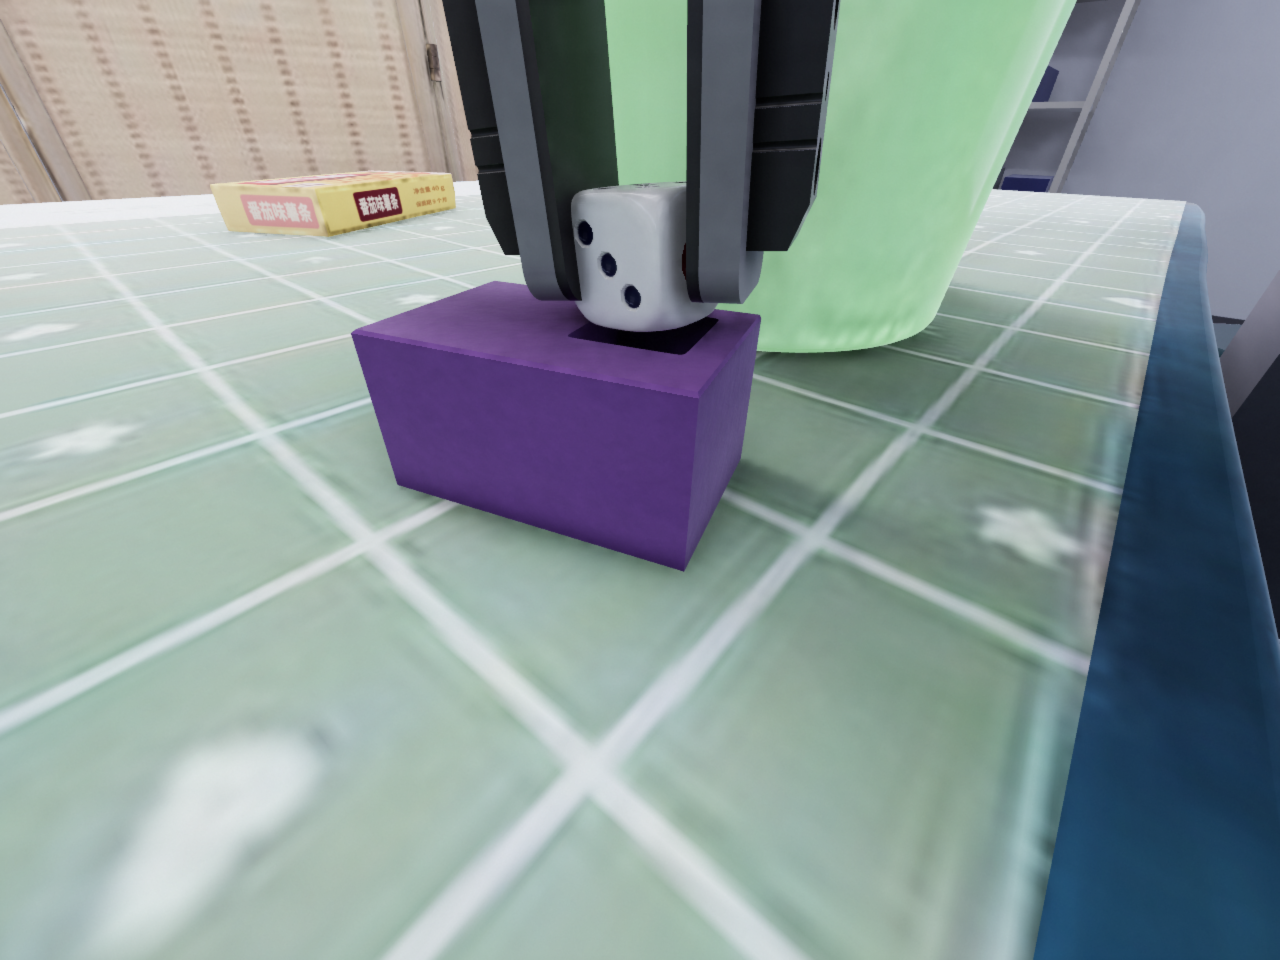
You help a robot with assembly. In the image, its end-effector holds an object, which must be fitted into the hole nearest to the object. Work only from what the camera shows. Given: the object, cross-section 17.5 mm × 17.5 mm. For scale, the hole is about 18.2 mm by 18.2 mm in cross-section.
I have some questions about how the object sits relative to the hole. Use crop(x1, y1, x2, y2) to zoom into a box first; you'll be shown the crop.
crop(480, 140, 760, 420)
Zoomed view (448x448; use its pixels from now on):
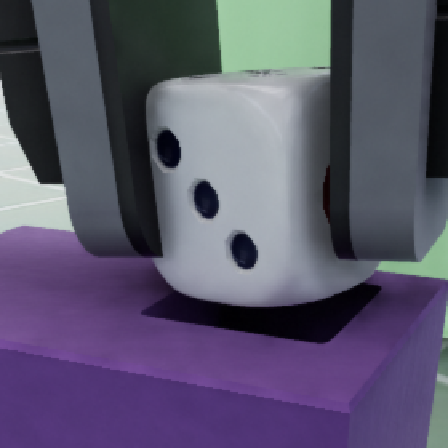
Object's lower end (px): [273, 282]
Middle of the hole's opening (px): [266, 299]
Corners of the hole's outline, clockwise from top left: [135, 314], [220, 264], [385, 286], [326, 345]
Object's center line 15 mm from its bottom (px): [264, 105]
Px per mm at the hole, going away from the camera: 3.3
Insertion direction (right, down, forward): [-0.01, 0.83, 0.56]
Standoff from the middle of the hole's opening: 1 mm
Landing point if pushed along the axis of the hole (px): [273, 295]
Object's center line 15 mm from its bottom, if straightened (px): [278, 106]
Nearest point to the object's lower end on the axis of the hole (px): [267, 286]
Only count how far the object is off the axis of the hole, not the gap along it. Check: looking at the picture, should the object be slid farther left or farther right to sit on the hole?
Farther left
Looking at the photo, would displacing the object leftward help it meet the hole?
Yes
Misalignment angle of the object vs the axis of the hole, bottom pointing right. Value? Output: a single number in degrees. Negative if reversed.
5
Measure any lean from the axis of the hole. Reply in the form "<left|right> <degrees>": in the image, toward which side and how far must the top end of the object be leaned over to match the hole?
right 5
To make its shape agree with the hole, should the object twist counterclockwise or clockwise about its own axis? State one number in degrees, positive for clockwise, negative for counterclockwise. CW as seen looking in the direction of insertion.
-16
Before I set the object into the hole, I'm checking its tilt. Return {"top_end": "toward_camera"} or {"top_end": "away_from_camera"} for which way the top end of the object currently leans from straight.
{"top_end": "away_from_camera"}
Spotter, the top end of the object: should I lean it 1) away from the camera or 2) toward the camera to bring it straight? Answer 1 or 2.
2
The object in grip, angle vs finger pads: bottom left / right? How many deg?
0°
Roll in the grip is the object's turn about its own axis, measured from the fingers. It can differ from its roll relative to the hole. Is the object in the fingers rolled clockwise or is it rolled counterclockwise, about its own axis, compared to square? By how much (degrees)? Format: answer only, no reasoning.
Clockwise, 20°
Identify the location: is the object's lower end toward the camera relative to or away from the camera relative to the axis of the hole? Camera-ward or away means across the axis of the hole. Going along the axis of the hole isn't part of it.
Away
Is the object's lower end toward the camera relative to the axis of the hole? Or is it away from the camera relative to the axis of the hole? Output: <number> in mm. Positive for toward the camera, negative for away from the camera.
-1
